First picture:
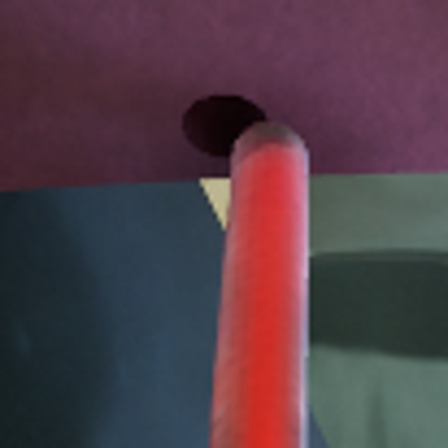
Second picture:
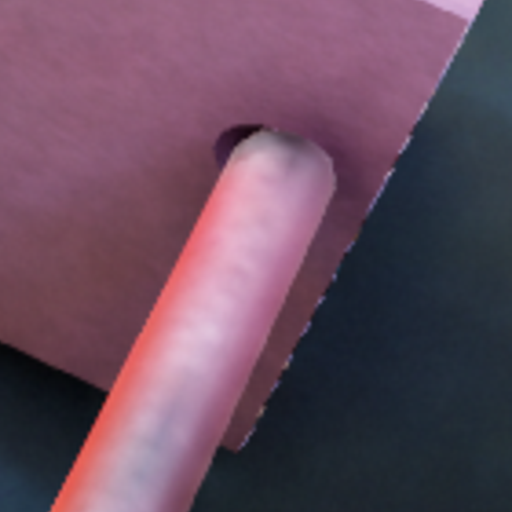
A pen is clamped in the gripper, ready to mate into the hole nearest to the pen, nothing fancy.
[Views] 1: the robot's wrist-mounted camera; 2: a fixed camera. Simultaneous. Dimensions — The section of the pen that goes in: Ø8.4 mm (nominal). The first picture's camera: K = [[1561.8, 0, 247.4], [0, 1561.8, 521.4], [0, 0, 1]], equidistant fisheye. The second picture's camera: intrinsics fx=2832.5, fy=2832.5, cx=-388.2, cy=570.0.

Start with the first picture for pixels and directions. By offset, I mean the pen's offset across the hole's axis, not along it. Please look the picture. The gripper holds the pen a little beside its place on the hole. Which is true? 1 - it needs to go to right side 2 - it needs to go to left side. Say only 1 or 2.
2
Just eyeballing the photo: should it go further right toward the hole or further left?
It should go further left.
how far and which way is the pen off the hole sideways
5 mm right
